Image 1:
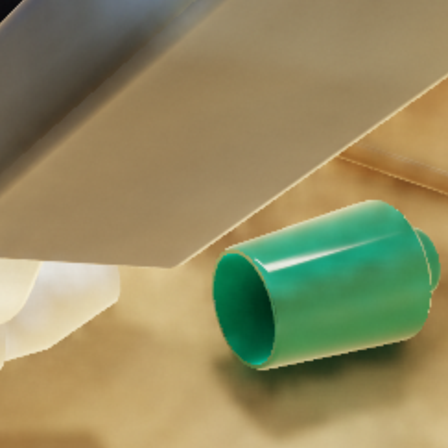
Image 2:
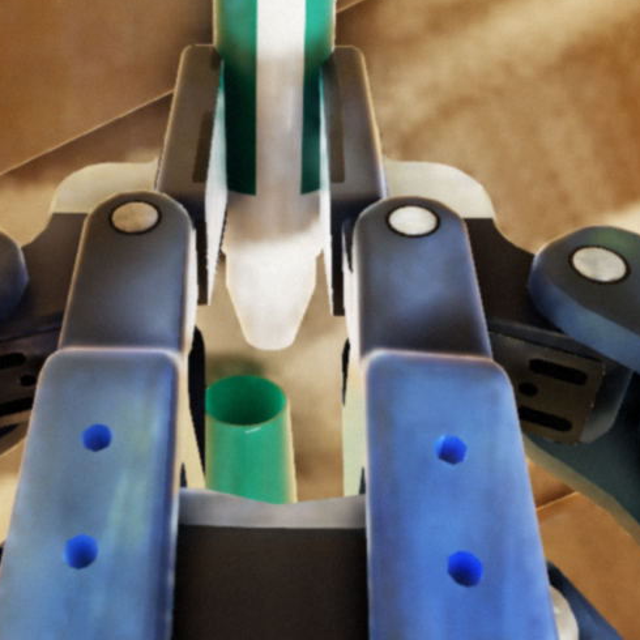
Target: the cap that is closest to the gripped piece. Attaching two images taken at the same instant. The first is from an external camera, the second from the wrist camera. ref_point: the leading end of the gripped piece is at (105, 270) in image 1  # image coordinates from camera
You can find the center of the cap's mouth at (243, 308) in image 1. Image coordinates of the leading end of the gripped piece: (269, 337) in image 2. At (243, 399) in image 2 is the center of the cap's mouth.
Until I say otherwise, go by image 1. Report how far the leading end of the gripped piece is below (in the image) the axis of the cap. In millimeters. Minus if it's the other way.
-9.0
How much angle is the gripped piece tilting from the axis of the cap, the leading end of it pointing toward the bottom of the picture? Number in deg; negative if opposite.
-1
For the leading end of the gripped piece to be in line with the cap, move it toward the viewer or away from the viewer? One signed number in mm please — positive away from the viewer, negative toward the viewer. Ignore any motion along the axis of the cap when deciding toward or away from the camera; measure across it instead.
1.7
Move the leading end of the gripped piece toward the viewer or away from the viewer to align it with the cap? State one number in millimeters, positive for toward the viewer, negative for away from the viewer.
-1.7
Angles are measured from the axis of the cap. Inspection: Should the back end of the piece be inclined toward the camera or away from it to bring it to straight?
The back end should be inclined 2° toward the camera.
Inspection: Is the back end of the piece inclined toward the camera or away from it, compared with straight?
The back end is inclined 2° away from the camera.
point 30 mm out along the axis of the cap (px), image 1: (30, 367)
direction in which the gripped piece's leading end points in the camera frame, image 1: [0.89, -0.22, 0.40]
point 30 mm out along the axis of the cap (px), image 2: (240, 251)
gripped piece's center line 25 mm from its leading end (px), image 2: (271, 196)
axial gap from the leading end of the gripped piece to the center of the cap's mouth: 18.1 mm
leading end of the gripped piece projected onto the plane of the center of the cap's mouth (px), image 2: (270, 427)
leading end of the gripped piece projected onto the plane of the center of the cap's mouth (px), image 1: (231, 238)
